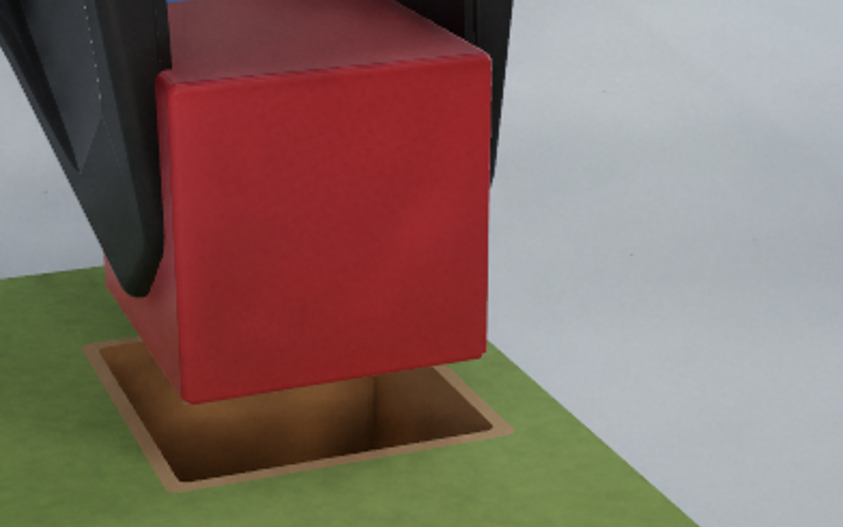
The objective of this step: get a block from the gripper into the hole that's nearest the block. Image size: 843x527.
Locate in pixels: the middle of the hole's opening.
(286, 386)
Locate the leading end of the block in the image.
(287, 322)
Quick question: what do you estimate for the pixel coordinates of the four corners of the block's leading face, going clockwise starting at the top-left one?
(104, 288), (372, 251), (489, 360), (183, 410)
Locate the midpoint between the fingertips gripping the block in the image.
(326, 239)
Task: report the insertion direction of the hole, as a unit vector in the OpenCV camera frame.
[0.00, 0.94, 0.34]
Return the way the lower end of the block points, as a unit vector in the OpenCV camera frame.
[0.00, 0.94, 0.34]
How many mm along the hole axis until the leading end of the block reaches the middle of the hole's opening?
6.4 mm
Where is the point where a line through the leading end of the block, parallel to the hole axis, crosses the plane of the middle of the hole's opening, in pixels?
(288, 384)
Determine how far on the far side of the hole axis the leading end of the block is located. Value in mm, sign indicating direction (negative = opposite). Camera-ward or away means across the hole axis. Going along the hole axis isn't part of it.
0.6
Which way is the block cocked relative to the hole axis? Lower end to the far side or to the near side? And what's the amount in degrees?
0°
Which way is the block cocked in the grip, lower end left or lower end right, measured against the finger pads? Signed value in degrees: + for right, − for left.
-1
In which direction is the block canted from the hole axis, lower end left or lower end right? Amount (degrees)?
0°
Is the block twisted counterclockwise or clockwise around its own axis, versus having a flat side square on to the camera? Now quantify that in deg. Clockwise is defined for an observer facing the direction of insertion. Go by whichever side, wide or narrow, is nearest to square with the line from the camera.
18° counterclockwise
